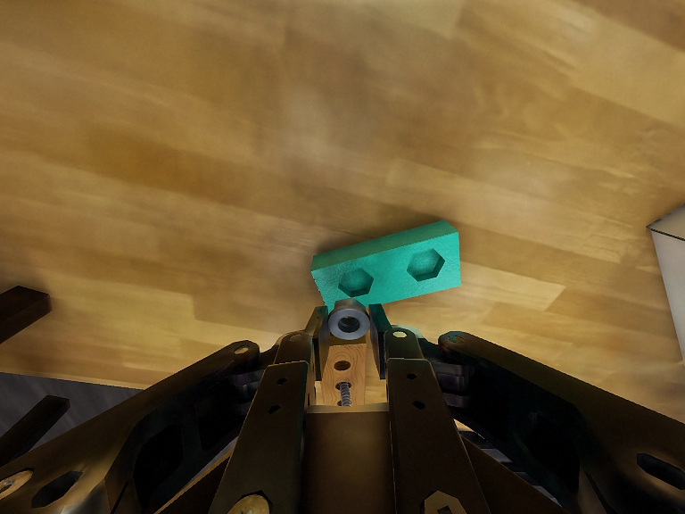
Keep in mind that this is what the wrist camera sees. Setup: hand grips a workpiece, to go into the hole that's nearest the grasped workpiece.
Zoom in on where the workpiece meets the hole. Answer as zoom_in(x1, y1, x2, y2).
zoom_in(280, 240, 390, 350)
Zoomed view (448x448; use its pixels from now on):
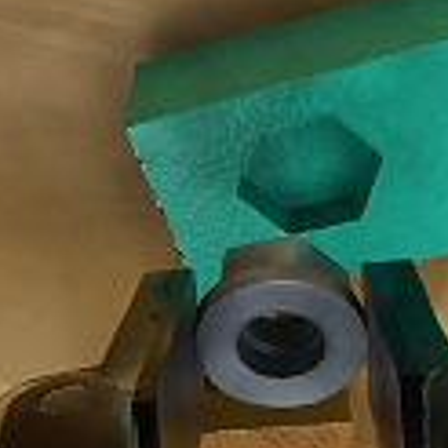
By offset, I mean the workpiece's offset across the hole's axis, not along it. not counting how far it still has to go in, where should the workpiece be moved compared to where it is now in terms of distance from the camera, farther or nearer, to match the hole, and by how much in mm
nearer, 7 mm
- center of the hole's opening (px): (308, 176)
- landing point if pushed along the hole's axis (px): (275, 211)
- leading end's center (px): (279, 286)
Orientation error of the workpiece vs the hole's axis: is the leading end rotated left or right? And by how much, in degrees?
1.1 deg right
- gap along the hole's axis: 18 mm
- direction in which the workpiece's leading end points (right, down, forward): [0.00, -0.48, 0.88]
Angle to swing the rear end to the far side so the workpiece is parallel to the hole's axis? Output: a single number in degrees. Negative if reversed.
0.9
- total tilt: 1.4 deg
